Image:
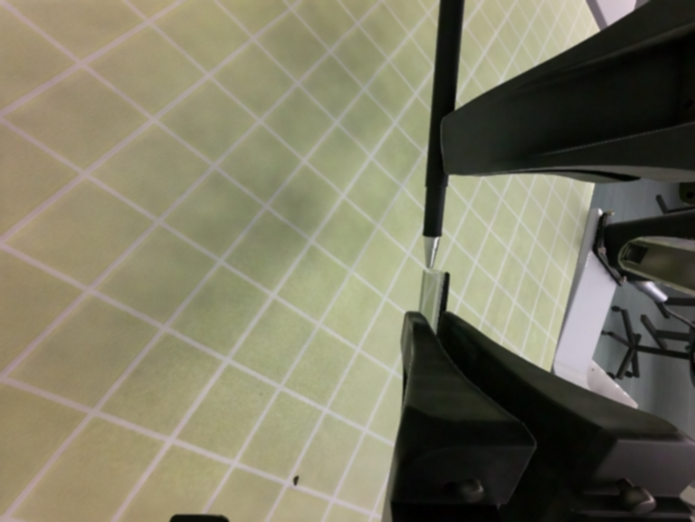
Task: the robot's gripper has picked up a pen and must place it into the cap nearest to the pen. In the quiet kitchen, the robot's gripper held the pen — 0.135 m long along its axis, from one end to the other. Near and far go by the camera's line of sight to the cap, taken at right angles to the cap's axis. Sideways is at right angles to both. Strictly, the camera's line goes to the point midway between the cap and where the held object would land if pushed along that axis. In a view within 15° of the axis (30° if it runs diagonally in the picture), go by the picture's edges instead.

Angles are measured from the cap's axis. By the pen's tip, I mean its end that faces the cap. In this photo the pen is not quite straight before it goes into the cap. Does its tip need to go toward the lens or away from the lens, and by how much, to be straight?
Toward the lens, 4°
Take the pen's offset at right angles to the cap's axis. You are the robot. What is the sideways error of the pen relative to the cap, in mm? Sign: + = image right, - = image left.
-2.1 mm
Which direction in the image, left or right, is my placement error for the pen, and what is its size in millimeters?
Left, 2.1 mm
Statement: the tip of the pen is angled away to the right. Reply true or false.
true
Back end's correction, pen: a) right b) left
a
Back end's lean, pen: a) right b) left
b
